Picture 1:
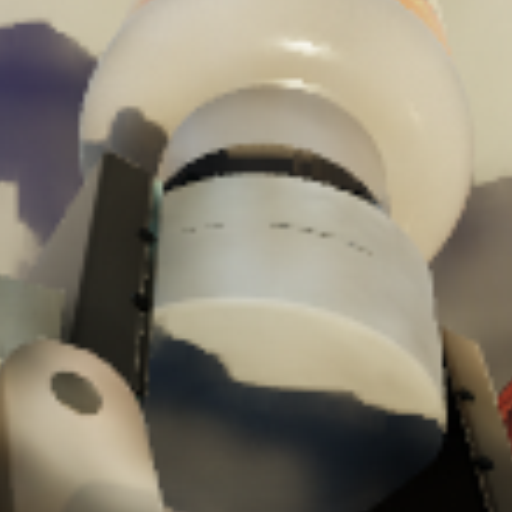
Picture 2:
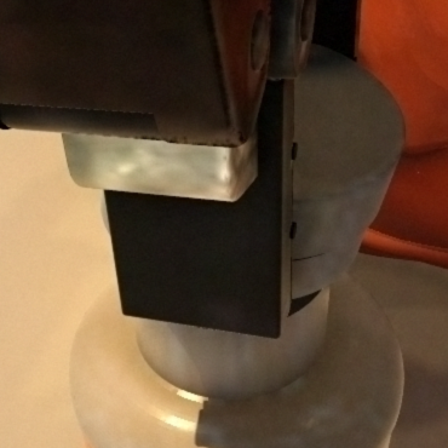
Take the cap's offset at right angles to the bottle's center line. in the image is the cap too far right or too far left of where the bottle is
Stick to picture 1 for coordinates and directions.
too far right

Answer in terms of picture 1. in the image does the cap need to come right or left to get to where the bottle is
left

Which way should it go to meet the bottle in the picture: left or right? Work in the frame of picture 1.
Left

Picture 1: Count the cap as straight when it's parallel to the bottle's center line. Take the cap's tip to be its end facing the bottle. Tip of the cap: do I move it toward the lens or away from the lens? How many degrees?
Away from the lens, 11°

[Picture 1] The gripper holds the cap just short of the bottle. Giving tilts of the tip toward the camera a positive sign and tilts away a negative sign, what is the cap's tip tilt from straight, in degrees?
+11°

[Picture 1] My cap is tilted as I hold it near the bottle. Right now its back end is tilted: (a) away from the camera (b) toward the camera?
a
